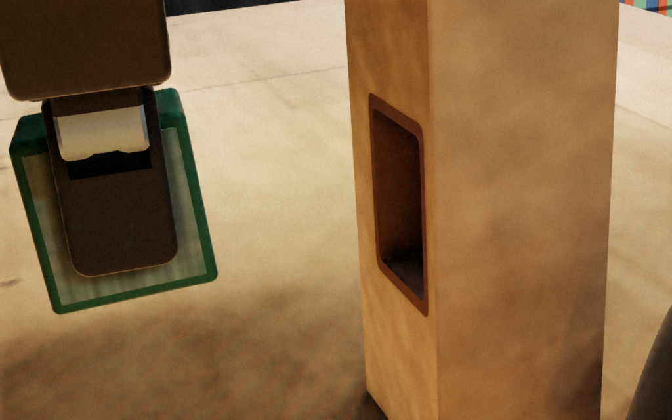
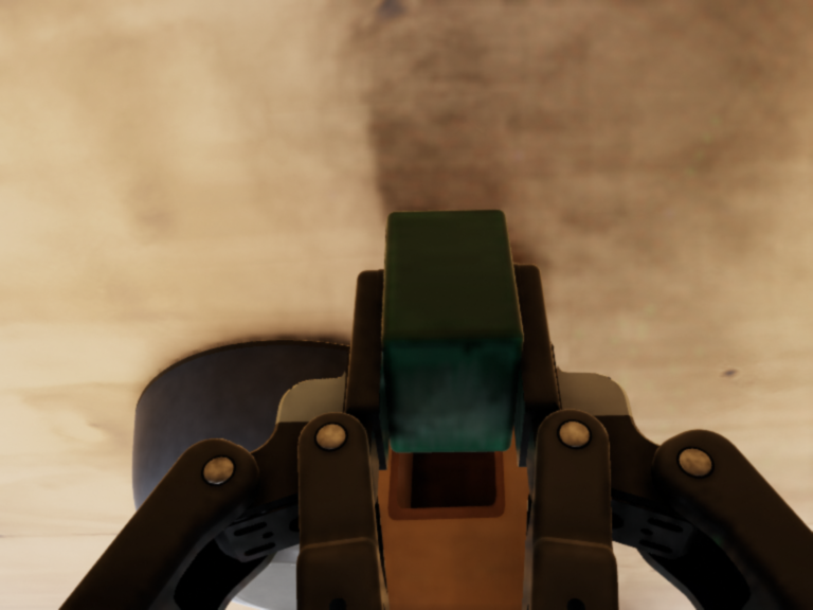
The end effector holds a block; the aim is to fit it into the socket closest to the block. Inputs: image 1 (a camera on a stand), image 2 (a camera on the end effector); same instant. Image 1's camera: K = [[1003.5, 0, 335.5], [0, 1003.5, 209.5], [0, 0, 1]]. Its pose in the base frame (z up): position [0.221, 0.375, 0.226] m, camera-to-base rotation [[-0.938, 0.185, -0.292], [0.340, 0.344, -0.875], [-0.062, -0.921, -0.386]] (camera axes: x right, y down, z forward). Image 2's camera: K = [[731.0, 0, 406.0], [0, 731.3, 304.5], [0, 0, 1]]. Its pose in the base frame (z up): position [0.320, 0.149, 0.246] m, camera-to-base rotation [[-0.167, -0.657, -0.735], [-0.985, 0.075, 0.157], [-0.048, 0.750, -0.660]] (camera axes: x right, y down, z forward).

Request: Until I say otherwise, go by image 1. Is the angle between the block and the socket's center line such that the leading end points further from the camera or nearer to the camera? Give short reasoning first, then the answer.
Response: If it were straight, the block would be seen about 80° from end-on
It's seen about 89° from end-on
Its rear end leans 89 - 80 = 9° further from the camera, so its leading end points nearer to the camera
Answer: Nearer
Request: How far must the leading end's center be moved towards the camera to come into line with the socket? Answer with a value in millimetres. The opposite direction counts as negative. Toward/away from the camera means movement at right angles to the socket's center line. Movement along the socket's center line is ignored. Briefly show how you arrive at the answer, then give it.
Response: Image 1: leading end at [198, 181], socket at [397, 203]
Image 2: leading end at [447, 384], socket at [446, 441]
Let g be the gap along the axis, d the offset away from image 1's camera, and s the offset downward in image 1
s ≈ -13.4 mm
In image 1 it looks 42.5 mm out along the axis: 0.94 g + 0.35 d + 0.01 s = 42.5
In image 2 it looks 3.4 mm across the axis (right is positive): 0.99 d - 0.17 s = 3.4
Solving: g = 44.9 mm, d = 1.1 mm
Answer: +1.1
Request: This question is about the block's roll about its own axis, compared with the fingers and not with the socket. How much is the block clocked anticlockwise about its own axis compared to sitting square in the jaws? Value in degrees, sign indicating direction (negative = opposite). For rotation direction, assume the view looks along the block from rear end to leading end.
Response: +1
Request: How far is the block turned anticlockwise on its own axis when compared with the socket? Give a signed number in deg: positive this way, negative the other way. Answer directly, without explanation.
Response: +3
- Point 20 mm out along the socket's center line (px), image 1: [317, 219]
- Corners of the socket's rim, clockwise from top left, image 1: [371, 106], [419, 138], [424, 304], [379, 258]
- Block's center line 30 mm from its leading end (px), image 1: [62, 209]
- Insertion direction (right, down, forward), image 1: [0.94, -0.18, 0.29]
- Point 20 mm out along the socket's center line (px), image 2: [437, 403]
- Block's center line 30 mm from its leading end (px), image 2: [448, 288]
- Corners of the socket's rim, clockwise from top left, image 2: [403, 386], [492, 381], [496, 505], [395, 508]
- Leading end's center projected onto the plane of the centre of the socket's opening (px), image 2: [468, 478]
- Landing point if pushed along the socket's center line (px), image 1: [385, 147]
